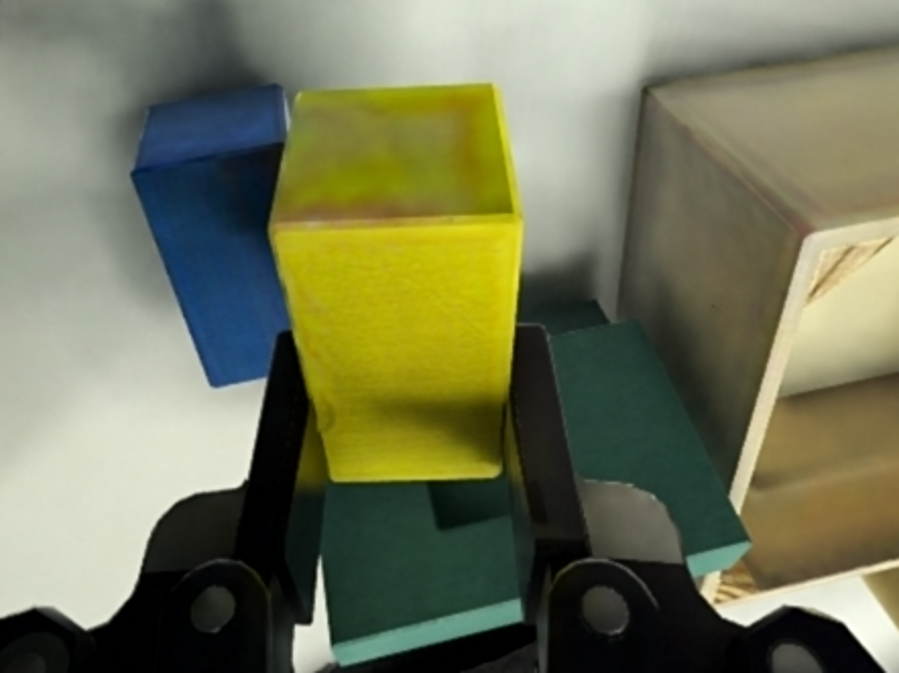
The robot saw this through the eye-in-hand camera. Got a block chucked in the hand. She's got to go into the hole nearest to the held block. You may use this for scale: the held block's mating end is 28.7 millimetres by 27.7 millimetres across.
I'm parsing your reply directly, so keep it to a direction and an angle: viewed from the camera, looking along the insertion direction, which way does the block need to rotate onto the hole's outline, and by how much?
counterclockwise 11.3°

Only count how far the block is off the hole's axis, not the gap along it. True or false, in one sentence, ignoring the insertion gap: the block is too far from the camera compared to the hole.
False, it is not too far from the camera.

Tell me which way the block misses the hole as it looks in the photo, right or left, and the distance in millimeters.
Left, 14.7 millimeters

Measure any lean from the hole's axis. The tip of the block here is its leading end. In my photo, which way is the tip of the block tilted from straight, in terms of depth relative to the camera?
Toward the camera

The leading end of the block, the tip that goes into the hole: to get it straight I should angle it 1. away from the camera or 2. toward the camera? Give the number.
1
